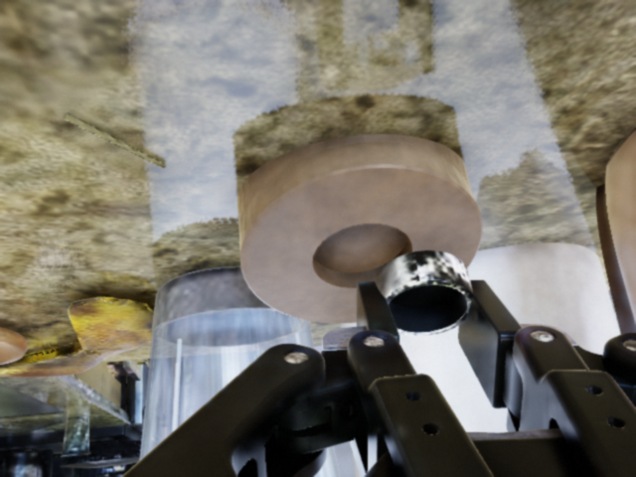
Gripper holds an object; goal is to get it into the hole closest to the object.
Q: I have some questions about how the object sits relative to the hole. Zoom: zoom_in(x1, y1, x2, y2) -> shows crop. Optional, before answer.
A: zoom_in(230, 10, 610, 390)
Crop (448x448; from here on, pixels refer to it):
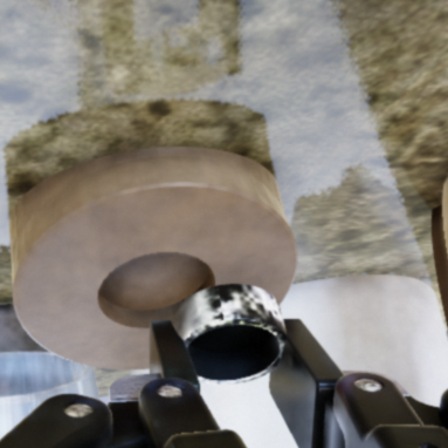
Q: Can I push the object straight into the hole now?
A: No. Swing the object's rear end 5 degrees right and 3 degrees to the far side, pivoting on its leading end. Shift the object 16.1 mm left and 2.5 mm to the far side. Then slide it straight in.
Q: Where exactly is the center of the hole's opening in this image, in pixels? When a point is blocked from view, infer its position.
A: [156, 292]
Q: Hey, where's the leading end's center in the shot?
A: [225, 318]
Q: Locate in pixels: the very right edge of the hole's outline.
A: [214, 278]
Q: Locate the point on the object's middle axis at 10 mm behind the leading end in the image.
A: [231, 350]
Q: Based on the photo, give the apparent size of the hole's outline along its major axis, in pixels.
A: 119 px
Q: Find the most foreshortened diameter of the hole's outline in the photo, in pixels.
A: 73 px
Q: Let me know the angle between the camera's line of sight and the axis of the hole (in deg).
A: 52 degrees
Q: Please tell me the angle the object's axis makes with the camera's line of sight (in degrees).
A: 53 degrees
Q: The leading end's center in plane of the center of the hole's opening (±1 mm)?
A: No
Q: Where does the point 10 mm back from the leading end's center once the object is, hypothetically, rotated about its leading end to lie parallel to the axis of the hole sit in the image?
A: [234, 350]
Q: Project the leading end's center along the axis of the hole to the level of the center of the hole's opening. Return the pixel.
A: [211, 273]
